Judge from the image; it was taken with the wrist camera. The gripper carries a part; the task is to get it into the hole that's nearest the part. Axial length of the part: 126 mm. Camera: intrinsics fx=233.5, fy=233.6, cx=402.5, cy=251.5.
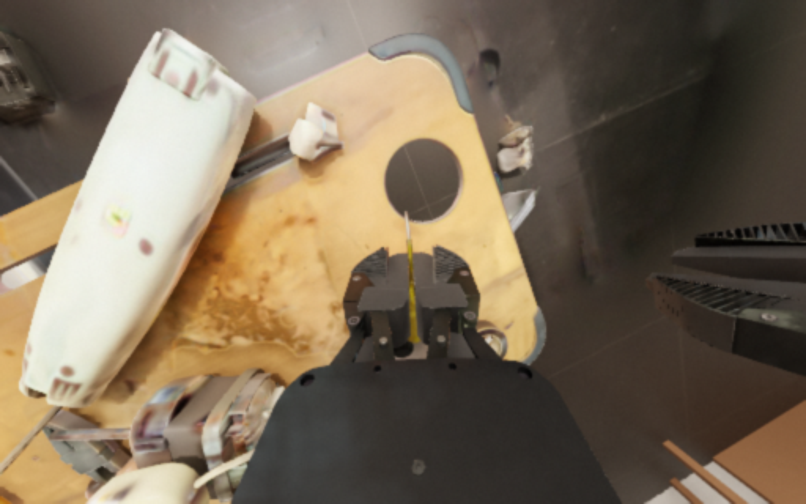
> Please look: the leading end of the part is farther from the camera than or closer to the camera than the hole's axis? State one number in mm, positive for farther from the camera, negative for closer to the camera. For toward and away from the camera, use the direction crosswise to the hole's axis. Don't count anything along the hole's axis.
9.0
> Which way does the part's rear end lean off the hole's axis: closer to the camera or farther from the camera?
farther
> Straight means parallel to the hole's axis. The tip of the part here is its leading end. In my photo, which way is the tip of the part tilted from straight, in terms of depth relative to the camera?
Toward the camera
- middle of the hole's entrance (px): (402, 347)
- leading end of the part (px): (415, 336)
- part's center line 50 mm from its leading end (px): (412, 294)
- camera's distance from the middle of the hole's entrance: 24.2 cm
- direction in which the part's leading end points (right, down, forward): [0.07, 0.91, 0.41]
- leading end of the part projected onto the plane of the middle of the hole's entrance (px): (415, 338)
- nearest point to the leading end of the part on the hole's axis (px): (402, 346)
